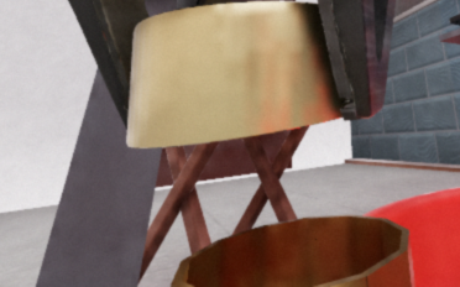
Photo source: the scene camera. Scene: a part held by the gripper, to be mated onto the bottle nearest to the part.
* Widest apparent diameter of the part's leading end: 239 px
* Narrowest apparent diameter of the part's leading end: 21 px

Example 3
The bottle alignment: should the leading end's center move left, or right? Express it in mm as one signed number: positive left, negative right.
-9
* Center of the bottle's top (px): (300, 243)
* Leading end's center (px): (259, 122)
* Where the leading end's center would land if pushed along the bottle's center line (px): (251, 243)

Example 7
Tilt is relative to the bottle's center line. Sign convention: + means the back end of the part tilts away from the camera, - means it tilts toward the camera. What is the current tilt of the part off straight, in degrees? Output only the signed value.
-7

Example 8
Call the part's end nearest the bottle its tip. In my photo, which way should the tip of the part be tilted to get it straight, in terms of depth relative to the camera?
Toward the camera

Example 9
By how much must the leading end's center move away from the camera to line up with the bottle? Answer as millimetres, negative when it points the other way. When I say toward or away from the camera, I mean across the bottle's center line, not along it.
-5

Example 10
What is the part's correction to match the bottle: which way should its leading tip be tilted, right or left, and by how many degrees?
Left, 4 degrees

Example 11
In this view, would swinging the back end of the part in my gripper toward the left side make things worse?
Yes
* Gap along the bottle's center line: 22 mm
